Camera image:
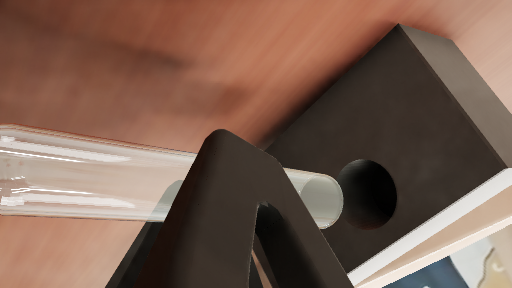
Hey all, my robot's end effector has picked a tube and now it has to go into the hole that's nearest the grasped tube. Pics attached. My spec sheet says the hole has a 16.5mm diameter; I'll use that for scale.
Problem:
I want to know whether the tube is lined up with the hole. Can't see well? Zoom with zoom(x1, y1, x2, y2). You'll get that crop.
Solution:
zoom(270, 60, 450, 240)
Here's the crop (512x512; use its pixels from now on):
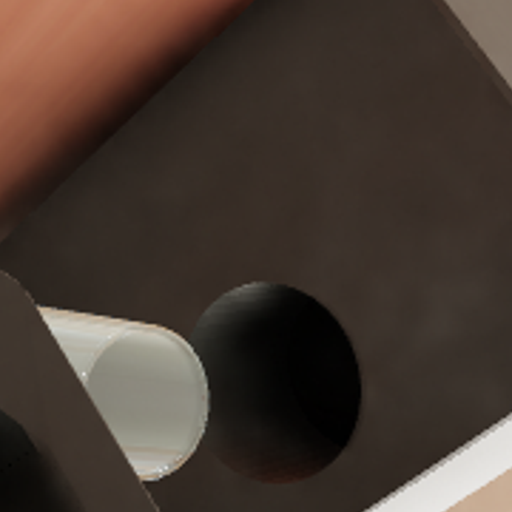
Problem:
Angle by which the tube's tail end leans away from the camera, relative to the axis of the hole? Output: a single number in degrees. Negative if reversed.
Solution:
-2
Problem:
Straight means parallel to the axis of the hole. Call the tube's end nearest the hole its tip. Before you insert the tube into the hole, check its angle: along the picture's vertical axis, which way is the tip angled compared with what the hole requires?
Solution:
Down
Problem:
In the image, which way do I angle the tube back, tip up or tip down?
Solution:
Tip up
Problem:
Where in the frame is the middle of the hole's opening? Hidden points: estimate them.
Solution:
(268, 383)
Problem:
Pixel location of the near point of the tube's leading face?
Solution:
(209, 390)
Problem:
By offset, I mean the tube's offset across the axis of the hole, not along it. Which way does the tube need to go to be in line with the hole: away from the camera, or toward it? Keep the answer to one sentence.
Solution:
It needs to go toward the camera.
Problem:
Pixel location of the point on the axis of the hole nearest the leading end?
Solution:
(164, 402)
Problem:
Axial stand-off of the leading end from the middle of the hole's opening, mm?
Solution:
15.4 mm
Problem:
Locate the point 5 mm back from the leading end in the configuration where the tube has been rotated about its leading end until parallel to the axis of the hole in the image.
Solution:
(103, 409)
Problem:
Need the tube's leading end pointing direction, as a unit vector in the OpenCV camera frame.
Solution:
[0.64, 0.14, 0.75]
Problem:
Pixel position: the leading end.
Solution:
(142, 402)
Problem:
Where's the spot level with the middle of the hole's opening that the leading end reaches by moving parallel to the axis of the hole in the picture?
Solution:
(247, 382)
